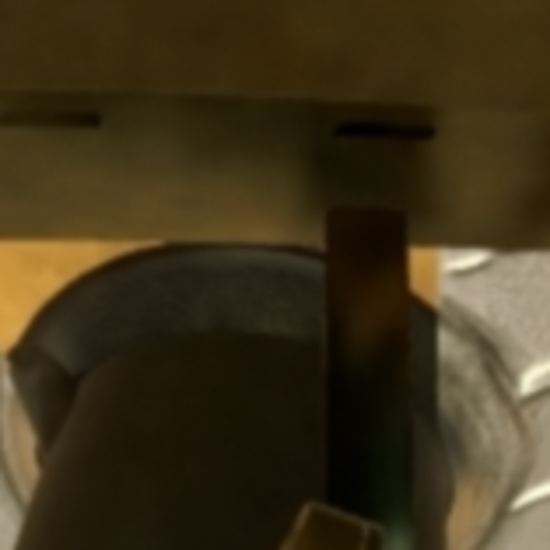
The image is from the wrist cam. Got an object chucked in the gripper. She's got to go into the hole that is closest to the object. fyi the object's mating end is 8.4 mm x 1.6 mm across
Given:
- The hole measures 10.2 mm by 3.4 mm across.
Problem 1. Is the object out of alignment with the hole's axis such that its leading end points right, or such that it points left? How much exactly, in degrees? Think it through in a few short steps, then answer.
Leading end at (366, 206)
20 mm back along its center line: (372, 414)
If it were straight, that would be at (377, 412)
The difference has a component of 5.5 px left
At about 10.8 px/mm, that's 5.5 / 10.8 = 0.5 mm
Its rear end leans asin(0.5 / 20) = 1° that way, so its leading end points right
=> right, 1°
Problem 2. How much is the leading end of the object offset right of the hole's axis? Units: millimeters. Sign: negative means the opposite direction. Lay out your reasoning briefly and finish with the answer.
Leading end at (366, 206), hole at (385, 131)
Gap along the axis ≈ 7.8 mm
Pushed straight in, it lands at (362, 133)
Its miss has a component of 23.0 px left
Scale that way ≈ 10.13 px/mm
Offset = 23.0 / 10.13 = 2.3 mm
=> -2.3
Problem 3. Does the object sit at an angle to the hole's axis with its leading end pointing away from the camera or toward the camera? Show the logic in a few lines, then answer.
If it were straight, the object would be seen about 70° from end-on
It's seen about 76° from end-on
Its rear end leans 76 - 70 = 6° away from the camera, so its leading end points toward the camera
=> toward
